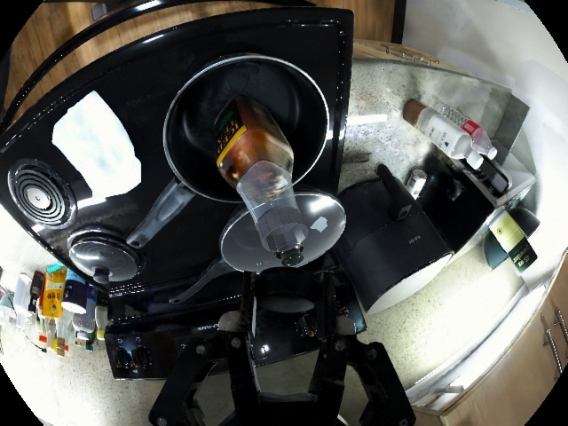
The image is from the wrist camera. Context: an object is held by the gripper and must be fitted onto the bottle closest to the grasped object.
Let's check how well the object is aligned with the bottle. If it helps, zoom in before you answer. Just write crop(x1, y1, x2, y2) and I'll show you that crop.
crop(220, 190, 360, 330)
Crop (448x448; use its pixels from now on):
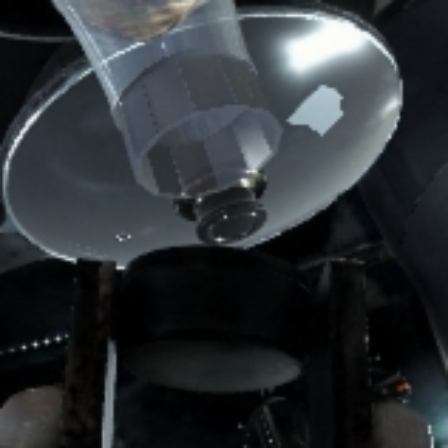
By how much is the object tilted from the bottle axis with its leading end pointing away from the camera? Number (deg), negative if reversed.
5
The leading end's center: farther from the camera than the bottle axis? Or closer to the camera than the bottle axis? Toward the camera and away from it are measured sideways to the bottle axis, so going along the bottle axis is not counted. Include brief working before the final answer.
Leading end at (218, 281), bottle at (209, 155)
Gap along the axis ≈ 27.3 mm
Pushed straight on, it lands at (182, 176)
Its miss has a component of 11.0 px farther from the camera
Scale that way ≈ 2.32 px/mm
Offset = 11.0 / 2.32 = 4.7 mm
Answer: farther
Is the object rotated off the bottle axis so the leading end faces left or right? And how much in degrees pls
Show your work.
Leading end at (218, 281)
10 mm back along its center line: (216, 326)
If it were straight, that would be at (233, 324)
The difference has a component of 16.5 px left
At about 4.95 px/mm, that's 16.5 / 4.95 = 3.3 mm
Its tail end leans asin(3.3 / 10) = 19° that way, so its leading end points right
Answer: right, 19 deg
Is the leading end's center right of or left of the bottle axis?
left
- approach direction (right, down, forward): [-0.29, -0.73, 0.62]
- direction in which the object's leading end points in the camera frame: [0.05, -0.75, 0.66]
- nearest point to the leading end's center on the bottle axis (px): (249, 261)
